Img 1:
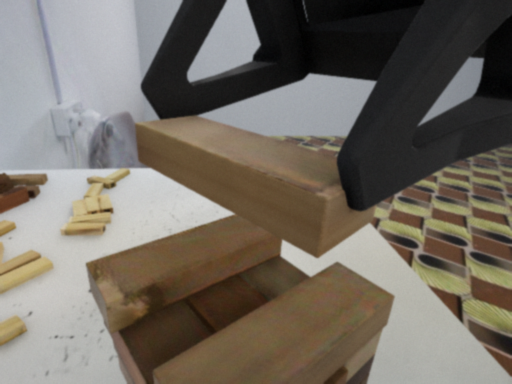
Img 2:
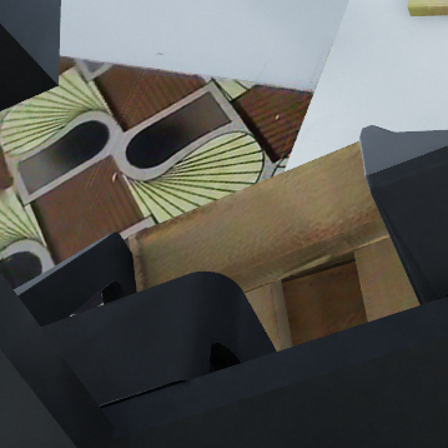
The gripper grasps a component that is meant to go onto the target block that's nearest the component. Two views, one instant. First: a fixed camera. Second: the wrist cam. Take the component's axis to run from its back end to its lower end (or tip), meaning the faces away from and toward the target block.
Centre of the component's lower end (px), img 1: (236, 186)
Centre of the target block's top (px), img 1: (237, 308)
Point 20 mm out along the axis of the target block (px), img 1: (238, 259)
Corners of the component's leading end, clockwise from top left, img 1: (137, 161), (195, 149), (373, 221), (317, 259)
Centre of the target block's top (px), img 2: (328, 303)
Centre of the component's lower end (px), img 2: (270, 242)
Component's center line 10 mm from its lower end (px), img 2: (256, 227)
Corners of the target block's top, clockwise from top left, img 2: (281, 281), (362, 258), (378, 327), (293, 350)
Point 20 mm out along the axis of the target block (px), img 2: (308, 282)
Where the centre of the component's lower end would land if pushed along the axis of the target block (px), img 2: (322, 297)
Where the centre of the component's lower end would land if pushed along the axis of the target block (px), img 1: (233, 313)
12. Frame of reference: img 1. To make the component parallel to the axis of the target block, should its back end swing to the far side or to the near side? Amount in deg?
0.0 degrees
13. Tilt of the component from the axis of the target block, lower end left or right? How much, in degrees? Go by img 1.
0.1 degrees left
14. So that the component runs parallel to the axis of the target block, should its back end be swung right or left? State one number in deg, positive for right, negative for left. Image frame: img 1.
-0.1
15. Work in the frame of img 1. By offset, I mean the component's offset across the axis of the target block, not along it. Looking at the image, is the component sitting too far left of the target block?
Yes
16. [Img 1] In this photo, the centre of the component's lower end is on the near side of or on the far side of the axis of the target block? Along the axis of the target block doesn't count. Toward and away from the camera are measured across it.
Near side
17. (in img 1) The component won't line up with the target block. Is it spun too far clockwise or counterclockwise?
It's spun 5.0° too far counterclockwise.
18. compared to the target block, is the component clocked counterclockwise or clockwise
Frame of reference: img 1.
counterclockwise
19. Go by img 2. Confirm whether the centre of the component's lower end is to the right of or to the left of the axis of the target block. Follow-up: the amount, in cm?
0.17 cm left
